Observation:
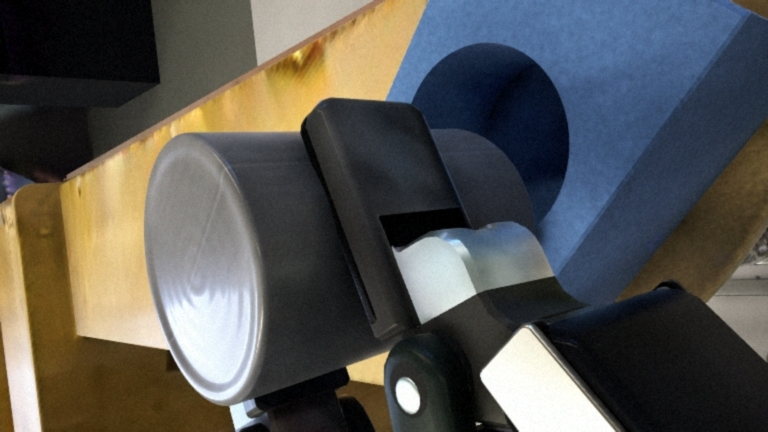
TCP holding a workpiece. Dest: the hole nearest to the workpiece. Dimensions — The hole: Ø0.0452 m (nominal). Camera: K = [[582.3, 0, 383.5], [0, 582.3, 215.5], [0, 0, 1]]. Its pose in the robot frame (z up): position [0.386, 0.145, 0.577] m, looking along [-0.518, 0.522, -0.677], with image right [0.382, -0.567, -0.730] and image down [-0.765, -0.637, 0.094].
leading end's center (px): (454, 224)
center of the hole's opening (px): (476, 146)
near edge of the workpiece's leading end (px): (537, 222)
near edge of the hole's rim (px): (569, 132)
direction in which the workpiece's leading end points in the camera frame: [0.74, -0.11, 0.66]
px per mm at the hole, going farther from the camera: 3.6
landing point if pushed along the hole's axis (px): (460, 223)
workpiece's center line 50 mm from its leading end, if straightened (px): (264, 255)

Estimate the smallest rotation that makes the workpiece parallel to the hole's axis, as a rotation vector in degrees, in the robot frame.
[0, 1, 0]

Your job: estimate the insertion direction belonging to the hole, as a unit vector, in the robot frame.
[0.00, 0.00, -1.00]

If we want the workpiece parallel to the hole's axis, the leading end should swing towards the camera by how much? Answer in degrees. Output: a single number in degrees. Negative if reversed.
-1

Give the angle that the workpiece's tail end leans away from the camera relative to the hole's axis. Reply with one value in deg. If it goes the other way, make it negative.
1

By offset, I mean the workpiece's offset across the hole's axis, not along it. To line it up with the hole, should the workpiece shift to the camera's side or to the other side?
the camera's side

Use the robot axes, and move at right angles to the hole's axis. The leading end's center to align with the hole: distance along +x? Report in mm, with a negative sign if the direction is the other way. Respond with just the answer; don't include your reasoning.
17.0

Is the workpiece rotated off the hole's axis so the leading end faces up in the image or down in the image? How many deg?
up, 1 degree

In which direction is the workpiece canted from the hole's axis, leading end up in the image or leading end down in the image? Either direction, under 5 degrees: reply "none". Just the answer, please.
none
